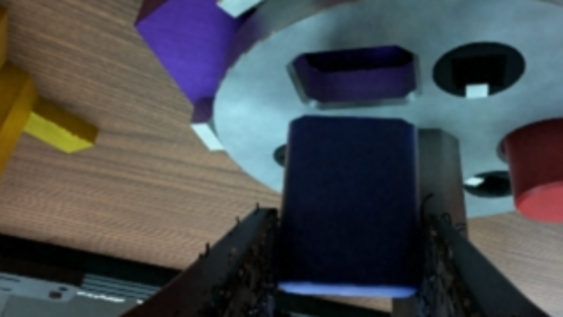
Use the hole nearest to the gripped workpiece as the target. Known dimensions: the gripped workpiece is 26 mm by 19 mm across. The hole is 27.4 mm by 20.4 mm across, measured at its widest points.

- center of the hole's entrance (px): (355, 80)
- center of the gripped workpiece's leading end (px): (352, 132)
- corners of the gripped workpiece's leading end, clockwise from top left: (287, 112), (419, 116), (407, 149), (295, 145)
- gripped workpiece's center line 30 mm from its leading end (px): (347, 280)
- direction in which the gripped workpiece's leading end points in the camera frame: [0.04, -0.90, 0.43]
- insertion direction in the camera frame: [0.05, -0.83, 0.56]
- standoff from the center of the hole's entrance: 13.9 mm
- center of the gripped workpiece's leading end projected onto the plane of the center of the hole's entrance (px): (354, 80)
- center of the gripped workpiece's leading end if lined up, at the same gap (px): (353, 132)

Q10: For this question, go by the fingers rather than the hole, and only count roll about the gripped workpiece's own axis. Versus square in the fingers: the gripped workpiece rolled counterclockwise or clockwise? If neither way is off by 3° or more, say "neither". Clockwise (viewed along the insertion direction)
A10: neither

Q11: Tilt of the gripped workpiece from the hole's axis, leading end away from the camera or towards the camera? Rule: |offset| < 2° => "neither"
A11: towards

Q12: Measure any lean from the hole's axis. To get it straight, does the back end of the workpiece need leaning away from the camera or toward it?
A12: Toward the camera

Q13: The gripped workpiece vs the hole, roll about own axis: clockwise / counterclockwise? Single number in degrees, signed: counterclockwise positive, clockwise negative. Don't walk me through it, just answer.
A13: -11.3

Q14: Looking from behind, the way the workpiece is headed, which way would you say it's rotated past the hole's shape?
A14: Clockwise.
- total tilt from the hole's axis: 8.6°
